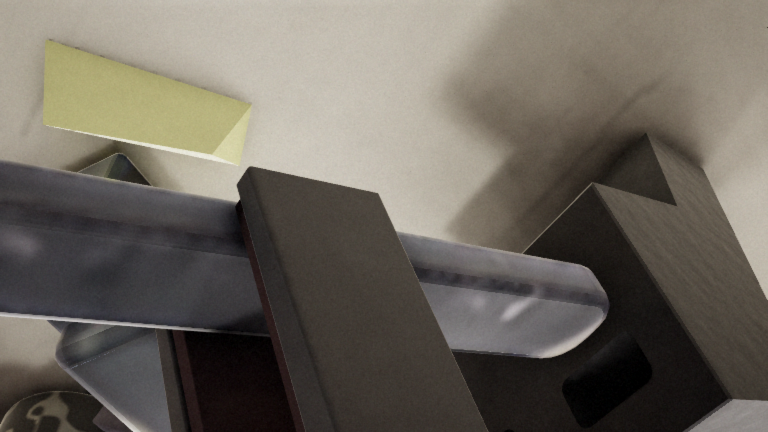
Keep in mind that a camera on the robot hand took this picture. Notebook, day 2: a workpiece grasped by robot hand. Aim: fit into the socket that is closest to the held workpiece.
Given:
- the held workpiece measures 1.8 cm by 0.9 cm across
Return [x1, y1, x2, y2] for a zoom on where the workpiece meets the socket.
[370, 72, 730, 432]
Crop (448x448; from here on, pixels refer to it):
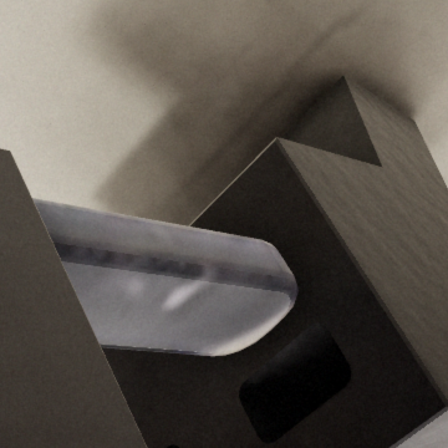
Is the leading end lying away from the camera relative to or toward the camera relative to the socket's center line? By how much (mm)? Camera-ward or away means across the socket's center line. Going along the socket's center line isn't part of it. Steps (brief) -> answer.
Leading end at (266, 302), socket at (292, 384)
Gap along the axis ≈ 6.1 mm
Pushed straight in, it lands at (292, 305)
Its miss has a component of 5.4 px away from the camera
Scale that way ≈ 5.57 px/mm
Offset = 5.4 / 5.57 = 1.0 mm
Answer: 1.0 mm away
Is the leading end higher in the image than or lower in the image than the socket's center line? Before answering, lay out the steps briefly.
Leading end at (266, 302), socket at (292, 384)
Gap along the axis ≈ 6.1 mm
Pushed straight in, it lands at (292, 305)
Its miss has a component of 77.8 px up in the image
Scale that way ≈ 6.78 px/mm
Offset = 77.8 / 6.78 = 11.5 mm
Answer: higher
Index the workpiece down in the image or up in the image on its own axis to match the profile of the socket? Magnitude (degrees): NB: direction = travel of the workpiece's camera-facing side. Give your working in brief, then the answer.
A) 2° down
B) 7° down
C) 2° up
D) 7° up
Across its leading end, its midline runs from (252, 279) to (280, 326)
Matched to the socket, that would run from (253, 278) to (280, 326)
So it's rolled about 2° up in the image
Answer: A
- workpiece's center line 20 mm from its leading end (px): (171, 290)
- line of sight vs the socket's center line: 37°
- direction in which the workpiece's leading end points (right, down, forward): [0.78, 0.15, 0.60]
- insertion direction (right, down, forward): [0.78, 0.16, 0.61]
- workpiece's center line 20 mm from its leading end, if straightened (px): (172, 289)
